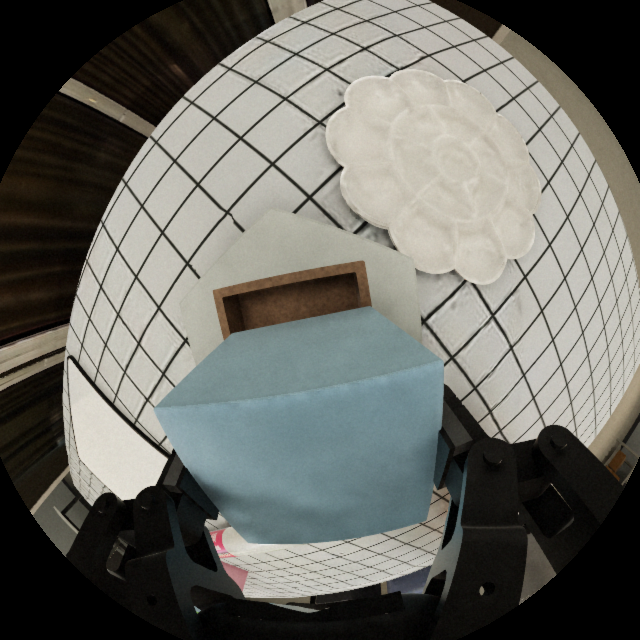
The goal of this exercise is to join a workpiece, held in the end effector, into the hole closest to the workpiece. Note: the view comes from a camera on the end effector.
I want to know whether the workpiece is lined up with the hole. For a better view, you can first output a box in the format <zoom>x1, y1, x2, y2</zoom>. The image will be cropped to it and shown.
<zoom>150, 150, 510, 510</zoom>
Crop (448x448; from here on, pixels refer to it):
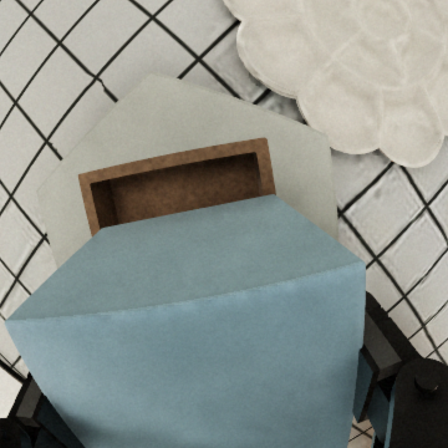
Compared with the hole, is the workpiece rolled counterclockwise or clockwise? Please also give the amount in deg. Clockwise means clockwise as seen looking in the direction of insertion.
1° counterclockwise
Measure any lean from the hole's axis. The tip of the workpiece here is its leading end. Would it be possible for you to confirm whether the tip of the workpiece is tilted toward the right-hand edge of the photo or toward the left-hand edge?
It is tilted toward the left-hand edge.
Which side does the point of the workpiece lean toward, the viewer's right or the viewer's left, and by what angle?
The viewer's left, 6°
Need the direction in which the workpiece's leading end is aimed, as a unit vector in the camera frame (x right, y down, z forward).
[-0.03, -0.22, 0.97]
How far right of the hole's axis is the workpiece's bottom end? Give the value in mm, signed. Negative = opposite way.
13.1
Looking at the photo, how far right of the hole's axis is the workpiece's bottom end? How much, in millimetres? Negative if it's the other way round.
13.1
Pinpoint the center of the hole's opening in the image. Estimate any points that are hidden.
[184, 251]
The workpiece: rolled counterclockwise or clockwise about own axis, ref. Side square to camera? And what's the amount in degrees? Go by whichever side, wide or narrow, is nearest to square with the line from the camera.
10° counterclockwise
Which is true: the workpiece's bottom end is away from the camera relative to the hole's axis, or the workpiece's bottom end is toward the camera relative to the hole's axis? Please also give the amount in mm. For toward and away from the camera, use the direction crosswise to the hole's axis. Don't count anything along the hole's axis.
11.8 mm away
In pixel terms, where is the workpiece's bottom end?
[204, 290]
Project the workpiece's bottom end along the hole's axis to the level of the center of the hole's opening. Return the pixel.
[205, 283]
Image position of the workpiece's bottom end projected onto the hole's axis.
[181, 256]
